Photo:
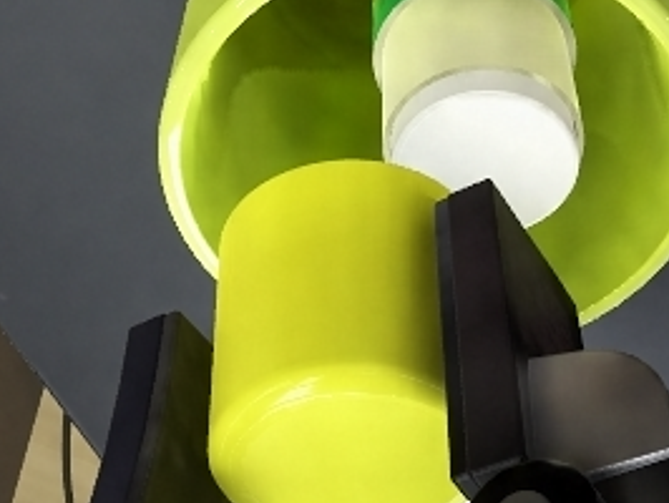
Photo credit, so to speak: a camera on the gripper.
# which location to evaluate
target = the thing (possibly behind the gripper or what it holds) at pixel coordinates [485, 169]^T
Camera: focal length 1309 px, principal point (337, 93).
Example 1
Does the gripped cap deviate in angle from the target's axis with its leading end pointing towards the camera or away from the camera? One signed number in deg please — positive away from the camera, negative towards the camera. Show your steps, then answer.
If it were straight, the gripped cap would be seen about 43° from end-on
It's seen about 48° from end-on
Its tail end leans 48 - 43 = 5° away from the camera, so its leading end points towards the camera
Final answer: -5
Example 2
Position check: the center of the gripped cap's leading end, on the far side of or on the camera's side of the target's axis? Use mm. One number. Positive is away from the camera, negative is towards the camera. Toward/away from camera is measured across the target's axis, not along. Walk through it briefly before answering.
Leading end at (349, 251), target at (485, 169)
Gap along the axis ≈ 19.4 mm
Pushed straight on, it lands at (352, 149)
Its miss has a component of 24.9 px towards the camera
Scale that way ≈ 5.95 px/mm
Offset = 24.9 / 5.95 = 4.2 mm
Final answer: -4.2
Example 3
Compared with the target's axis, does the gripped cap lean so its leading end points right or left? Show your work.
Leading end at (349, 251)
20 mm back along its center line: (354, 391)
If it were straight, that would be at (346, 381)
The difference has a component of 6.7 px right
At about 9.38 px/mm, that's 6.7 / 9.38 = 0.7 mm
Its tail end leans asin(0.7 / 20) = 2° that way, so its leading end points left
Final answer: Left
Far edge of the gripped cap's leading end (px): (357, 333)
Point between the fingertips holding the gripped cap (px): (353, 312)
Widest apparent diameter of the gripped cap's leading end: 259 px
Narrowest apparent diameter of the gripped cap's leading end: 175 px
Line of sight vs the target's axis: 40°
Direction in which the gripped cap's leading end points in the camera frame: [-0.02, -0.66, 0.75]
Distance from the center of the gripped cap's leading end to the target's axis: 17.8 mm
